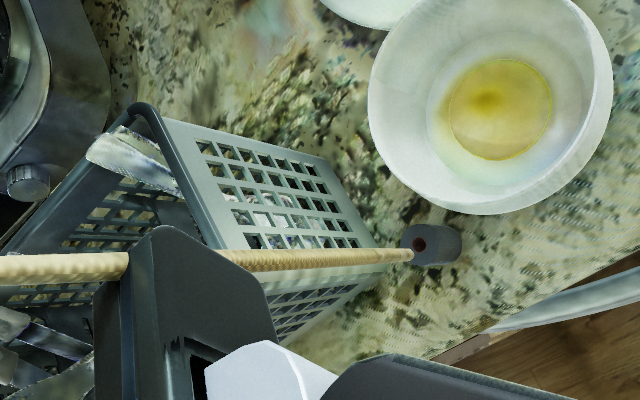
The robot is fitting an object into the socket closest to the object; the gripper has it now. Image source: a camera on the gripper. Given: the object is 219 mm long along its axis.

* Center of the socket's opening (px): x=419, y=244
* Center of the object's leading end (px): x=408, y=254
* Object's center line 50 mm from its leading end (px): x=381, y=255
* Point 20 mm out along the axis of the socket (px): x=402, y=244
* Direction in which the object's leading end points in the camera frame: [0.34, 0.08, 0.94]
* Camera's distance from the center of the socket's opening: 29.6 cm
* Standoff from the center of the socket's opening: 30.2 mm
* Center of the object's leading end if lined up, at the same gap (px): x=392, y=244
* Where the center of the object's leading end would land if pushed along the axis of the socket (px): x=433, y=253
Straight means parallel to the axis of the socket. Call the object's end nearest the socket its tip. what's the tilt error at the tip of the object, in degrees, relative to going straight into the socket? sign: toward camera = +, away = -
-13°
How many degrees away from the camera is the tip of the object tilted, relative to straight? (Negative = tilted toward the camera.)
13°
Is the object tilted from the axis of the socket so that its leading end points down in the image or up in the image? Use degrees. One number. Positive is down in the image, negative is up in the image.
0
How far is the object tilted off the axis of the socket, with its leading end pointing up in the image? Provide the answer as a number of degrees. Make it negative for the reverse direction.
0
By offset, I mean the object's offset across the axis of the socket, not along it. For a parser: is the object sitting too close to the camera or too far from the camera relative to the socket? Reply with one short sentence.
It is too close to the camera.
